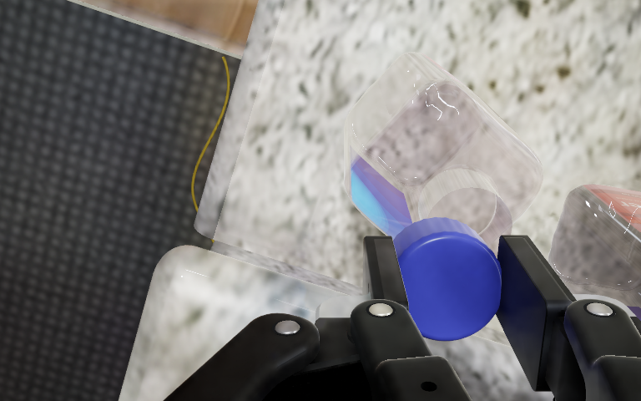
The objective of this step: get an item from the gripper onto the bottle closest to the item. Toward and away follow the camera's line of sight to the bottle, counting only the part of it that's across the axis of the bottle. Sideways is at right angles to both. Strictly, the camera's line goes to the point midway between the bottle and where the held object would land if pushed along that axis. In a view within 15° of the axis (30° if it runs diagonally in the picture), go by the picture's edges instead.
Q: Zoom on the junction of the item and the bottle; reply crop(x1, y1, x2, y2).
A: crop(300, 140, 560, 400)
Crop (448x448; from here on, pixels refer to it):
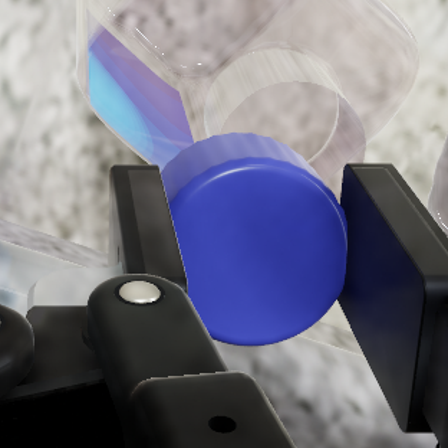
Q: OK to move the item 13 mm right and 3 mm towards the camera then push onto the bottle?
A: Not yet. Swing the item's tail end 4° left and 6° away from the camera, pivoting on its leading end. Then make that move, and slide it straight on.
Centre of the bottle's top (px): (290, 152)
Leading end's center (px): (235, 223)
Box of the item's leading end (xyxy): [142, 132, 328, 312]
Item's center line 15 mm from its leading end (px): (252, 252)
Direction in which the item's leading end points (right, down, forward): [0.01, -0.19, 0.98]
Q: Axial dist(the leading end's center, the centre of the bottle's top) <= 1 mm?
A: No
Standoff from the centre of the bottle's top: 12 mm
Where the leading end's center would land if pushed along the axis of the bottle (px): (226, 195)
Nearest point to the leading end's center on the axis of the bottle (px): (303, 178)
